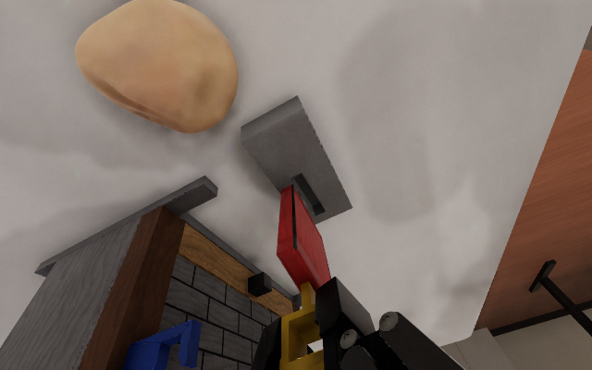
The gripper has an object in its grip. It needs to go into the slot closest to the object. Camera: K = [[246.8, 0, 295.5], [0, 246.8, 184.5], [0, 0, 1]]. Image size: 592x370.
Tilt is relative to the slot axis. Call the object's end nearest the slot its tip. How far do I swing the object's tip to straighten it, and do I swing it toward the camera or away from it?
22°, toward the camera

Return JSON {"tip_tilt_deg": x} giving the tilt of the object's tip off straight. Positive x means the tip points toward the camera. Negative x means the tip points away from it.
{"tip_tilt_deg": -22}

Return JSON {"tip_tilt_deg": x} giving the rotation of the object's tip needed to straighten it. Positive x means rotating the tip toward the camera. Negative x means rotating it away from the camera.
{"tip_tilt_deg": 22}

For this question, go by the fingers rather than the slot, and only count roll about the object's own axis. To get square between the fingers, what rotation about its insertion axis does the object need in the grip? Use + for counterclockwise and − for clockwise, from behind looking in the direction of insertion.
15°

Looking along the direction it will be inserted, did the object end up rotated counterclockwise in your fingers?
No

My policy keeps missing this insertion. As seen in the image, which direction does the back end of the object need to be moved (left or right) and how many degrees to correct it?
Right, 3 degrees

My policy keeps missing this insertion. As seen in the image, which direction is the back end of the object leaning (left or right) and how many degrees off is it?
Left, 3 degrees

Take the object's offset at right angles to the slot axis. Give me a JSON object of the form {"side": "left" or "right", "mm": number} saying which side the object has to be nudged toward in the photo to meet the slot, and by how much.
{"side": "right", "mm": 7.2}
